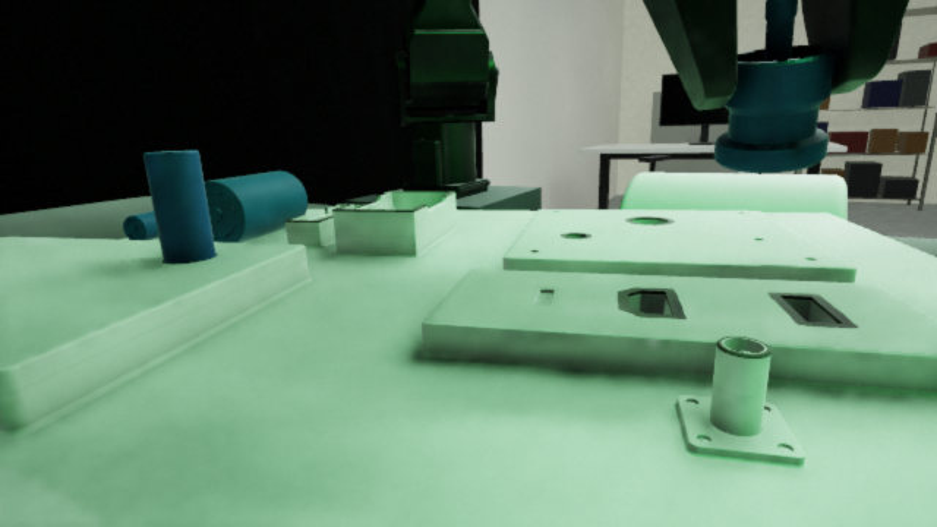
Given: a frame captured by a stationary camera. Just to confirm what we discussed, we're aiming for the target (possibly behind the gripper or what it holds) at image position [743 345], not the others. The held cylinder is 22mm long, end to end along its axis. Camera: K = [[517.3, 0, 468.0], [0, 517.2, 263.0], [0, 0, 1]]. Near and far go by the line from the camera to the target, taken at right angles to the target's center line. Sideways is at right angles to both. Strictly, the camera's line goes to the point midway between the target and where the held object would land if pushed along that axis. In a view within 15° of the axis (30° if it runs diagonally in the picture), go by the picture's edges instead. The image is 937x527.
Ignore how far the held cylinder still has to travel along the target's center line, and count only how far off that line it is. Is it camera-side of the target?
Yes.

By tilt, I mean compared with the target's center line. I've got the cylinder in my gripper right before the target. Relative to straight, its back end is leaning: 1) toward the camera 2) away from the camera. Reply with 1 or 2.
1

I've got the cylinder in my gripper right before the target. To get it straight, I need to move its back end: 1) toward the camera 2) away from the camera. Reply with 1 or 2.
2
